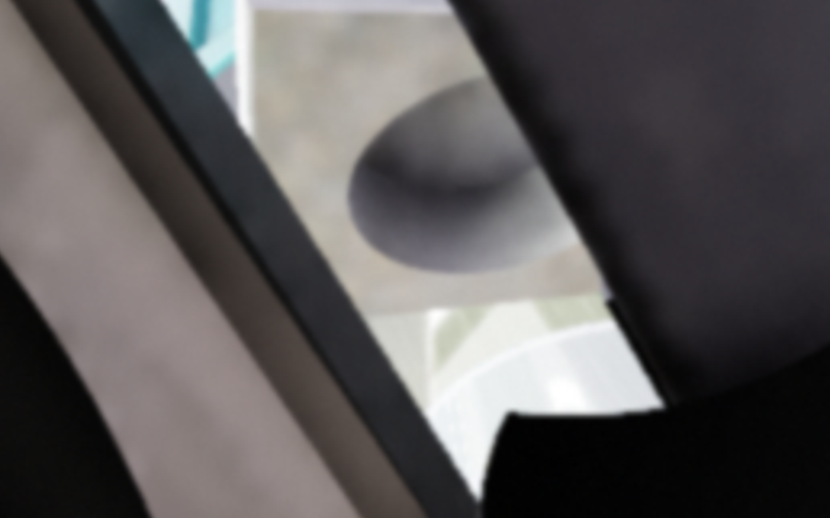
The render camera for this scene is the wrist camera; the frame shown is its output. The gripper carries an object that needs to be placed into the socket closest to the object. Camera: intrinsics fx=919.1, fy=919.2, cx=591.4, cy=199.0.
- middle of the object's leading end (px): (570, 406)
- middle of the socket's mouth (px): (504, 183)
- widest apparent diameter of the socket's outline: 310 px
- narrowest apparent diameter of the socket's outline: 192 px
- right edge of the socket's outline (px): (650, 140)
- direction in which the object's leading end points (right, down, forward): [-0.28, -0.75, 0.60]
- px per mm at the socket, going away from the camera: 4.6
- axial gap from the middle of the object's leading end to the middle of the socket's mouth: 3.00 cm
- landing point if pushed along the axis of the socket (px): (514, 219)

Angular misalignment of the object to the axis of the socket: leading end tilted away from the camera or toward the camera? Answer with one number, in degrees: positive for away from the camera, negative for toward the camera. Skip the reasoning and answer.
1

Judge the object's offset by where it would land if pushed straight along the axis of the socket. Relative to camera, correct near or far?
Near

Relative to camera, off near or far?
Far
